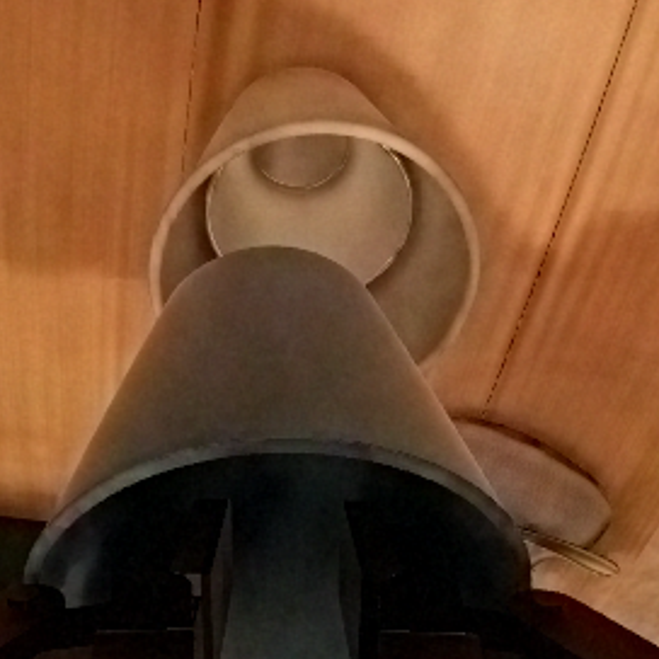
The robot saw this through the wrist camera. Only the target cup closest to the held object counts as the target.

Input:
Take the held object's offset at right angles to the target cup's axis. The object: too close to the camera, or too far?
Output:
Too close
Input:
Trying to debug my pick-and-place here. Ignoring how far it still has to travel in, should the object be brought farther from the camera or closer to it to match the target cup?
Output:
Farther
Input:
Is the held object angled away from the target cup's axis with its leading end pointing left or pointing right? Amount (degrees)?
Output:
0°
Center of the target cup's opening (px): [315, 284]
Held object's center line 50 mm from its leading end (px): [273, 494]
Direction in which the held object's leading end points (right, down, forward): [-0.07, -0.70, 0.71]
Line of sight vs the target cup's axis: 31°
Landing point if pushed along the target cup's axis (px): [269, 264]
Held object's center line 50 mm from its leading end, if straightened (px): [273, 493]
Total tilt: 1°
